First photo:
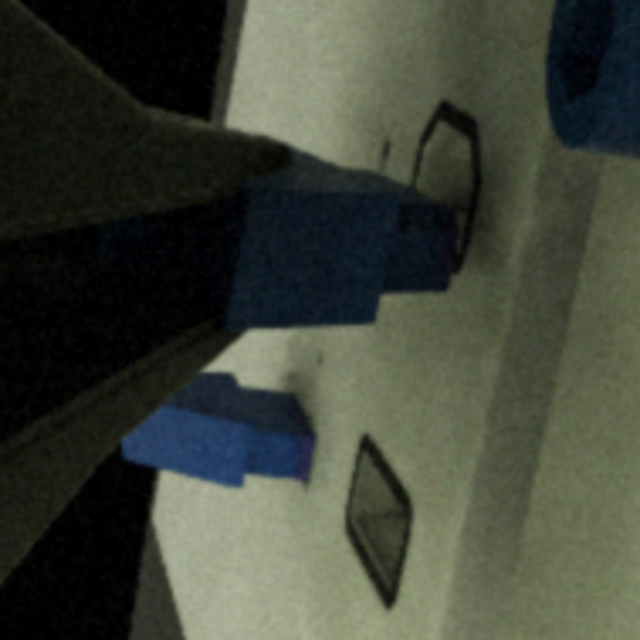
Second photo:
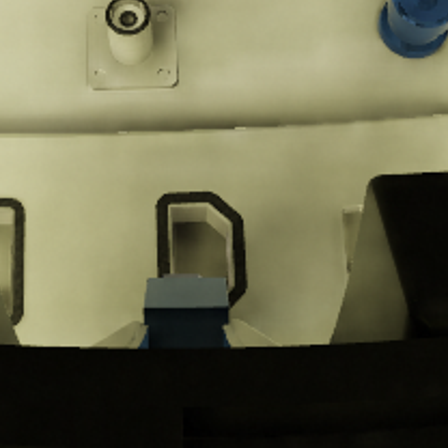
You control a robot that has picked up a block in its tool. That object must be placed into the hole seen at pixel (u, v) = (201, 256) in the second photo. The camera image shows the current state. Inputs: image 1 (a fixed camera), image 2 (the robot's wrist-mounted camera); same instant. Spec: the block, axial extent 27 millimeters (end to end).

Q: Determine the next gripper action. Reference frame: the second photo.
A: Tilt the block's back end 26° up in the image, pivoting on its leading end. Move the block 2.5 mm right and 12.9 mm up in the image. Then slide it straight in.
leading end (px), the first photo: x=401, y=226
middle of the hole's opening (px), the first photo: x=444, y=181
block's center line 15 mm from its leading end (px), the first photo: x=276, y=225
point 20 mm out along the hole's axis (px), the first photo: x=256, y=152
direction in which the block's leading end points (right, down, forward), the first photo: [0.71, 0.02, 0.71]
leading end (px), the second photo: x=187, y=320
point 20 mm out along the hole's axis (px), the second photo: x=202, y=230
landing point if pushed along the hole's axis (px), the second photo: x=187, y=326
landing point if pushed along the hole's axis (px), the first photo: x=472, y=236

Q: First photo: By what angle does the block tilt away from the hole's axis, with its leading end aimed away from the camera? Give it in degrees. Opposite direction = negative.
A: 26
